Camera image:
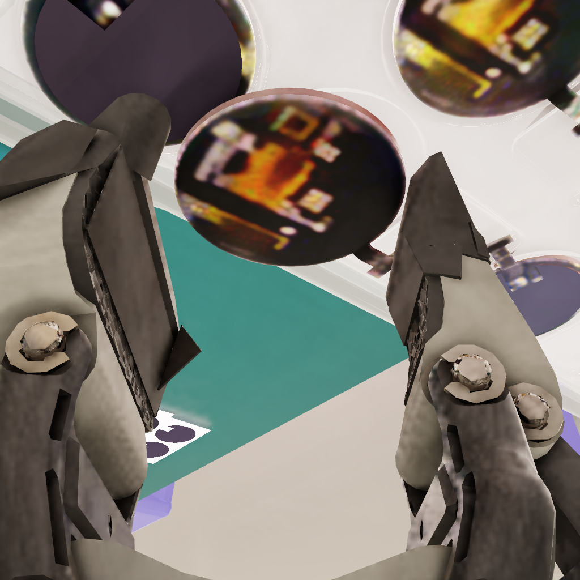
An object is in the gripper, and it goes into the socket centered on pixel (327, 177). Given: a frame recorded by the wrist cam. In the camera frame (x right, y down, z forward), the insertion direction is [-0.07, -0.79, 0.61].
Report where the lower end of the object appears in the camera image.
[289, 183]

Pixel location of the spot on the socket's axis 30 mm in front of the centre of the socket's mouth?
[341, 271]

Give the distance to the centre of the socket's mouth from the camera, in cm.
16.2 cm

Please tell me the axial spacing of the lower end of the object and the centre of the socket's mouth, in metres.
0.0220 m

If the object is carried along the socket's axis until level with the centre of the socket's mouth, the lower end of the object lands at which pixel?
[282, 114]

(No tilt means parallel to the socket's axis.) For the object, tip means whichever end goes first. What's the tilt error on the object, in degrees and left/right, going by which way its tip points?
5° right

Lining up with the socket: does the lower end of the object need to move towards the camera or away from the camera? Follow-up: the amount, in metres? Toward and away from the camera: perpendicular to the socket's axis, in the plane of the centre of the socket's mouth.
away, 0.0205 m

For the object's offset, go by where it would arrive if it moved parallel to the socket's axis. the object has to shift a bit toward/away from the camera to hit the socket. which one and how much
away, 20.5 mm
